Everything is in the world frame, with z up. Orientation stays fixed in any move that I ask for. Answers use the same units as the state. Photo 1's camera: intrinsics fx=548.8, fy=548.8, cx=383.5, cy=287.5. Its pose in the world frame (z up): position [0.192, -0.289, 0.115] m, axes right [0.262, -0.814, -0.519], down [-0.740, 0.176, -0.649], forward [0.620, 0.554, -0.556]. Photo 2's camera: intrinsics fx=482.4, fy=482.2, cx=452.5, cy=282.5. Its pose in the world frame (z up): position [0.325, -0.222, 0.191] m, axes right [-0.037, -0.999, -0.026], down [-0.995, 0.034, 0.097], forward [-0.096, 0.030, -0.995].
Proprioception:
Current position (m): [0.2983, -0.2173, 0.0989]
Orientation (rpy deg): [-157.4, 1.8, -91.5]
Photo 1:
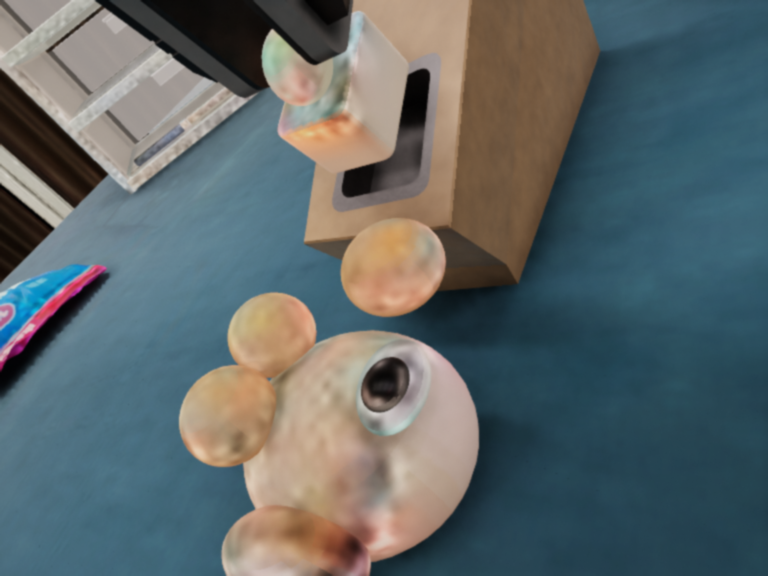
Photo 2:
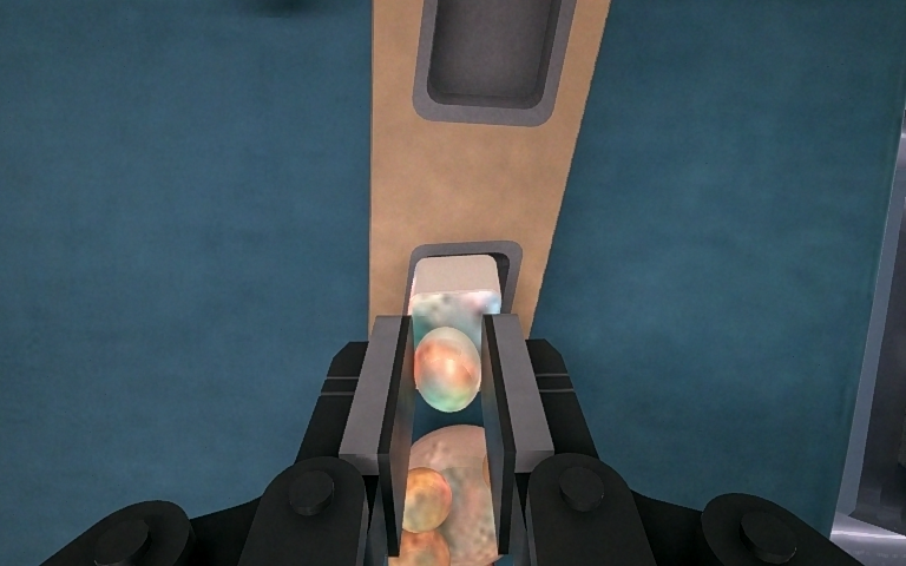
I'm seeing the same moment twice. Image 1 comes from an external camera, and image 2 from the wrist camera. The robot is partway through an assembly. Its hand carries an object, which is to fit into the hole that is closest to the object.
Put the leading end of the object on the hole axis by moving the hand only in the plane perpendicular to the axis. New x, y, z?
[0.2957, -0.2192, 0.0975]
